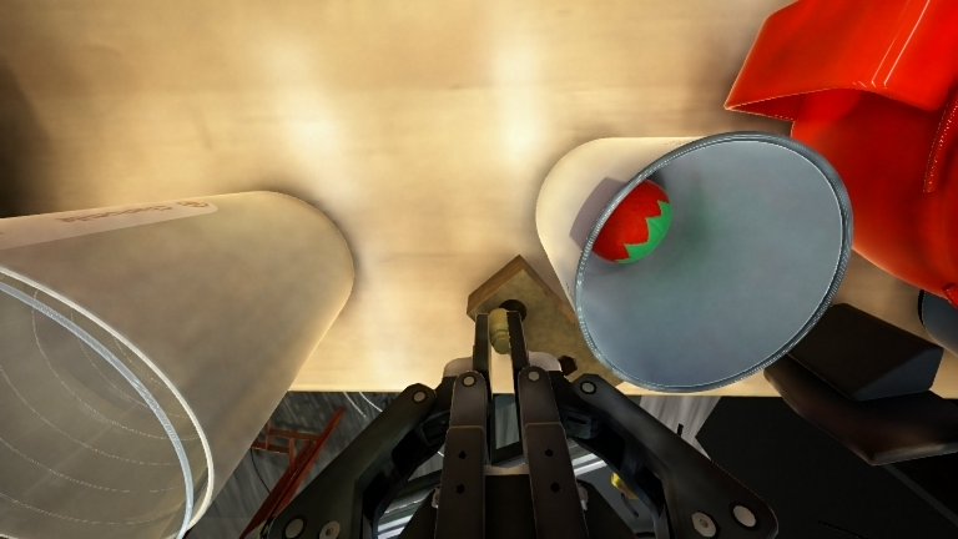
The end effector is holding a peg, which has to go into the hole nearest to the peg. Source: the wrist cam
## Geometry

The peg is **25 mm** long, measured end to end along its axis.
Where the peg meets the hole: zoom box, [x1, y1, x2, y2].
[430, 280, 560, 410]
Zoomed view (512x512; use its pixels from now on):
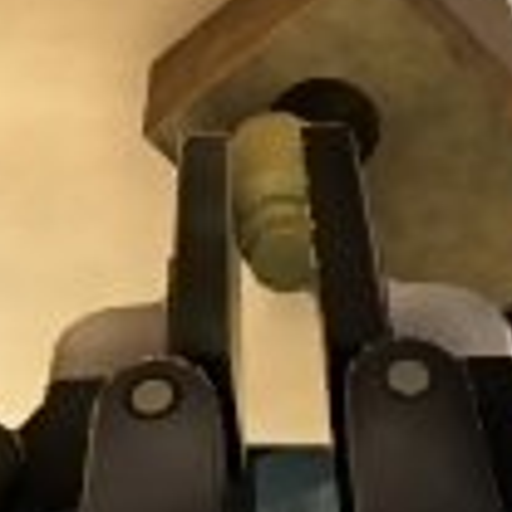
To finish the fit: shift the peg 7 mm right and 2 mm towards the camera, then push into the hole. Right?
Yes. It's already straight, so go ahead.
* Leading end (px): x=276, y=155
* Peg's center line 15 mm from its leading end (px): x=279, y=214
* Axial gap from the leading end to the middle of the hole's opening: 2 mm
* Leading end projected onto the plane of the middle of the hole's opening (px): x=275, y=146
